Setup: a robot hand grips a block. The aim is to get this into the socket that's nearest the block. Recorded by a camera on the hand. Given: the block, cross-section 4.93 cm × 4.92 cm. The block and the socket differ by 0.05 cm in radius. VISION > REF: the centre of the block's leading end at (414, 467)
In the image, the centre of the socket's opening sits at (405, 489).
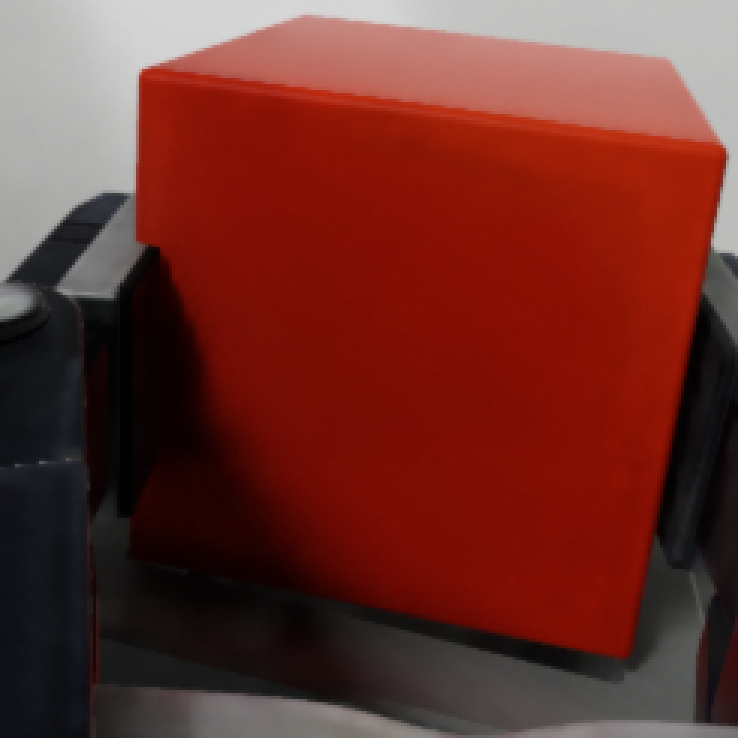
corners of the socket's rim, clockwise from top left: (270, 368), (598, 443), (624, 685), (120, 558)
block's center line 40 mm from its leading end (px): (449, 146)
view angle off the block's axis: 56°
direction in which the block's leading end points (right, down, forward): [-0.10, 0.96, 0.26]
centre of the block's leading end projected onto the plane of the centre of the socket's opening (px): (408, 499)
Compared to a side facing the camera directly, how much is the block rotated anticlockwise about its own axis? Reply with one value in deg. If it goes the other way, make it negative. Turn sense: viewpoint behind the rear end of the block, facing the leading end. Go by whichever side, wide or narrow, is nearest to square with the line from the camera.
-6
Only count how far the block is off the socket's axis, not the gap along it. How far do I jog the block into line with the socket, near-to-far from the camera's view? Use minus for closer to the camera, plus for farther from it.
+2.2 mm
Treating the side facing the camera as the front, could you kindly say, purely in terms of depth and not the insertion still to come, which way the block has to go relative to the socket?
Toward the back
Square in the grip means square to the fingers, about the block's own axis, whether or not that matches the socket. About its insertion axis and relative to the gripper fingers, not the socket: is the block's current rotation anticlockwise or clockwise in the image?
clockwise
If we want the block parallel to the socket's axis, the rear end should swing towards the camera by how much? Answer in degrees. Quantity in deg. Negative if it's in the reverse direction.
-5
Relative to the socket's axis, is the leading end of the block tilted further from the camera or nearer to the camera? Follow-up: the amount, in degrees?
further, 5°
